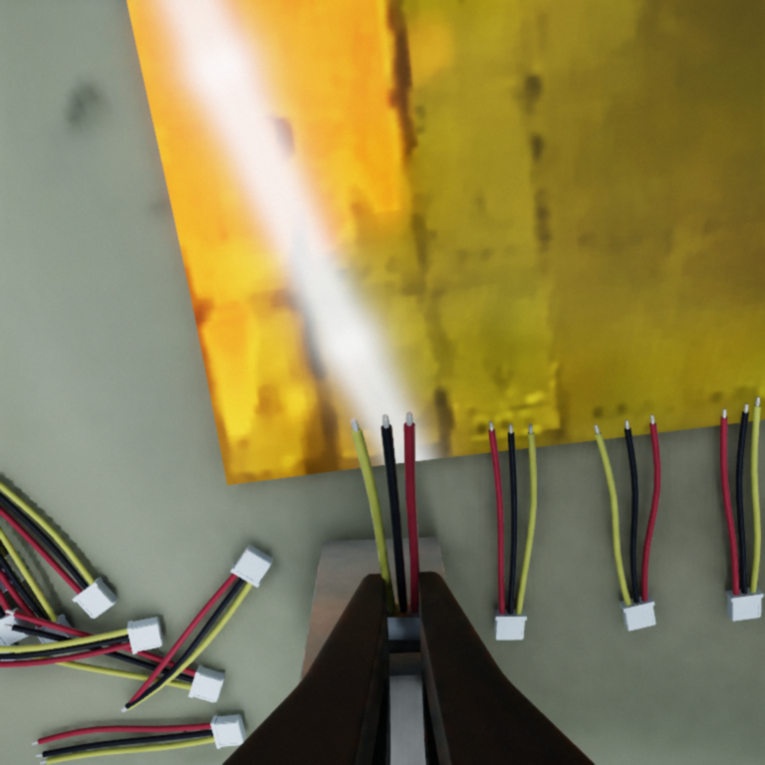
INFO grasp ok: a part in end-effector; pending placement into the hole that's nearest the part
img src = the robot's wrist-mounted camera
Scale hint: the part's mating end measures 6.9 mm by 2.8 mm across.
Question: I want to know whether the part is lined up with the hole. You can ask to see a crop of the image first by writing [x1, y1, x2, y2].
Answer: [280, 440, 580, 740]
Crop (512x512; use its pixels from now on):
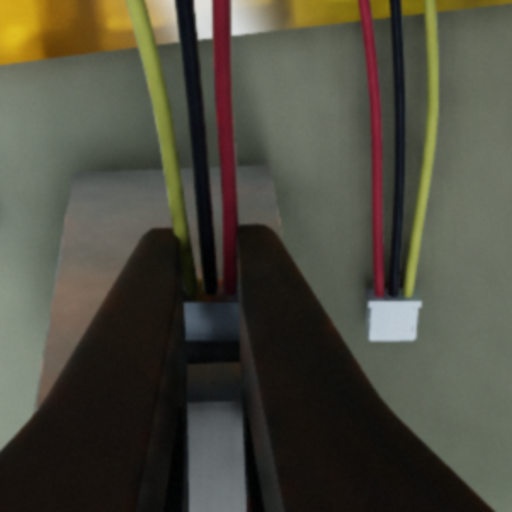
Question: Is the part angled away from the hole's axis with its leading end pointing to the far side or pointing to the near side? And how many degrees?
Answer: 22 deg to the far side
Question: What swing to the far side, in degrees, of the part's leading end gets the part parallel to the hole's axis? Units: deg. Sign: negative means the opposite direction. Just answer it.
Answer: -22
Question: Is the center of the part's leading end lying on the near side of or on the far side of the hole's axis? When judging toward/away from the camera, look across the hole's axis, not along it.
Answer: near side
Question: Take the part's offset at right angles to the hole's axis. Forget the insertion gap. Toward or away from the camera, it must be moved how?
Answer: Away from the camera
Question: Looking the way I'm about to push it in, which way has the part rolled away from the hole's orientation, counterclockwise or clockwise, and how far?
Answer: Clockwise, 4°.
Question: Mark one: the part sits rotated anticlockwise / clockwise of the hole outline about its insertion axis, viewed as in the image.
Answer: clockwise
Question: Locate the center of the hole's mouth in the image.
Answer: (214, 348)
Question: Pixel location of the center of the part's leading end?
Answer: (212, 330)
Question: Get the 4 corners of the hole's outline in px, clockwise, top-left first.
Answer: (169, 335), (257, 332), (261, 361), (169, 364)
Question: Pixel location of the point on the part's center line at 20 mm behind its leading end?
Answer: (206, 191)
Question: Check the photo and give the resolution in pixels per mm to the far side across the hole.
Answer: 6.3
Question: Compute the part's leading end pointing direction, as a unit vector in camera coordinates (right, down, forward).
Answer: [0.04, 0.80, 0.59]
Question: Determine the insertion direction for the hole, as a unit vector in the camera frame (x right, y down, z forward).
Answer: [0.04, 0.97, 0.25]
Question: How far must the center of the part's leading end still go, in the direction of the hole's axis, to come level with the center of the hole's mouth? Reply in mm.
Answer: 3.2 mm
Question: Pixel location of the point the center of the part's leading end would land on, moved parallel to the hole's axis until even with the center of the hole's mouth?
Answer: (213, 360)
